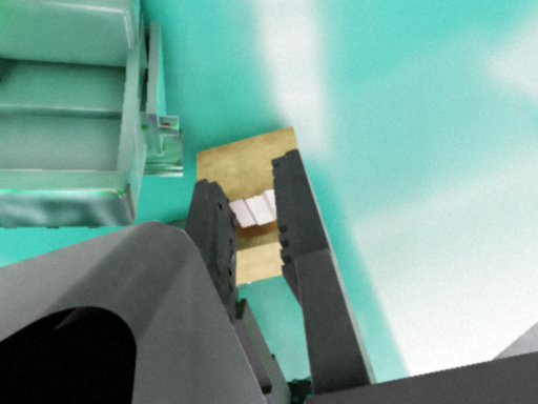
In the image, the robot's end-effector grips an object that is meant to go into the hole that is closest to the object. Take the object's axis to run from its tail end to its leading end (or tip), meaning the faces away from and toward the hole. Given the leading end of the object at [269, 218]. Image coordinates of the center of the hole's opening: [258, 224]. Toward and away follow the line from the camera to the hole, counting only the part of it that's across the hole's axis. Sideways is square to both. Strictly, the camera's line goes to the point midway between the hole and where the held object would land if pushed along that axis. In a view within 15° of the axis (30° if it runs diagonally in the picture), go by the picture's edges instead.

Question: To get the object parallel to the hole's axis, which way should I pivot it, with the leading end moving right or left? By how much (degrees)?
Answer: left, 1°
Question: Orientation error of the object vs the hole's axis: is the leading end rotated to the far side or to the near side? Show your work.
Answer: If it were straight, the object would be seen about 35° from end-on
It's seen about 49° from end-on
Its tail end leans 49 - 35 = 14° to the far side, so its leading end points to the near side
=> near side
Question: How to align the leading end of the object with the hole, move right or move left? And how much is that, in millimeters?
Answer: left, 3.6 mm
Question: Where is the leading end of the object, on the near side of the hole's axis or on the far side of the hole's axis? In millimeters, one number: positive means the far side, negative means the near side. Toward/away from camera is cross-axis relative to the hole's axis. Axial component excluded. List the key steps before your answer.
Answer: Leading end at [269, 218], hole at [258, 224]
Gap along the axis ≈ 12.5 mm
Pushed straight in, it lands at [279, 239]
Its miss has a component of 22.8 px to the near side
Scale that way ≈ 2.62 px/mm
Offset = 22.8 / 2.62 = 8.7 mm
=> -8.7
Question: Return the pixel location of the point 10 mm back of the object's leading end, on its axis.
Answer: [256, 193]
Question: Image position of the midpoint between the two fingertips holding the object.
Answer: [256, 189]
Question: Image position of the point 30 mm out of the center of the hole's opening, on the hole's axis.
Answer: [227, 165]
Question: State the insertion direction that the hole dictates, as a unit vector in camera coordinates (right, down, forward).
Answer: [0.25, 0.56, 0.79]
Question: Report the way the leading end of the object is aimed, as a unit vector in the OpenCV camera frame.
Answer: [0.34, 0.70, 0.63]
